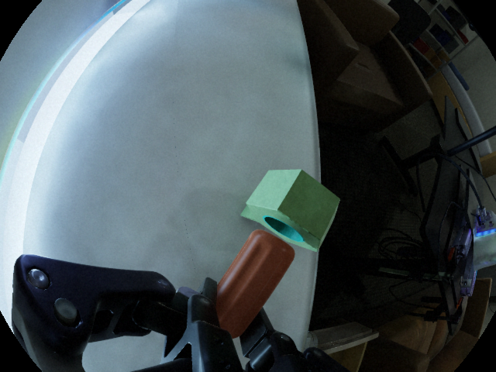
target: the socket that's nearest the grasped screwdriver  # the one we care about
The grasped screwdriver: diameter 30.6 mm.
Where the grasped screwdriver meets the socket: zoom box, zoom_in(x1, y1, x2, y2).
zoom_in(170, 142, 400, 372)
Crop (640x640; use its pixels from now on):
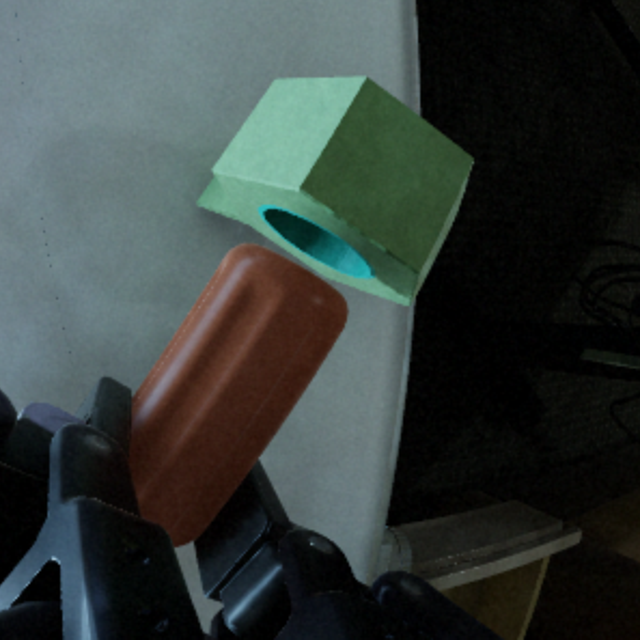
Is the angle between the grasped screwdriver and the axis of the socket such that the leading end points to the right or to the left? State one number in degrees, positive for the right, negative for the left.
-1
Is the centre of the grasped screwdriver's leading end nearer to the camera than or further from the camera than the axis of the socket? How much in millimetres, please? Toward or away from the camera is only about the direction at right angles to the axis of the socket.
Can't tell exactly from this view: probably between 24.0 mm nearer and 13.0 mm nearer. A closer look or another angle would help.
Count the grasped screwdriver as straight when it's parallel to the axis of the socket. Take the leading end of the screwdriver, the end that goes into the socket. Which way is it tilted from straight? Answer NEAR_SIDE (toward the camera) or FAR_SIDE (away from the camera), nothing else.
NEAR_SIDE
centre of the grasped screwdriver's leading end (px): (297, 270)
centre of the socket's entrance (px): (315, 243)
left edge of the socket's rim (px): (263, 212)
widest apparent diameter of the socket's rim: 122 px
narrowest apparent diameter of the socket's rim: 30 px
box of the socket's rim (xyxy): [263, 208, 369, 275]
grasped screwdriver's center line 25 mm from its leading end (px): (236, 367)
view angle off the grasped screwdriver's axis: 84°
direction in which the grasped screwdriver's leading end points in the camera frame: [0.54, -0.80, 0.25]
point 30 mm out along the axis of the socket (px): (252, 343)
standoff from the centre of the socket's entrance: 11.6 mm
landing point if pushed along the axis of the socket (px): (324, 226)
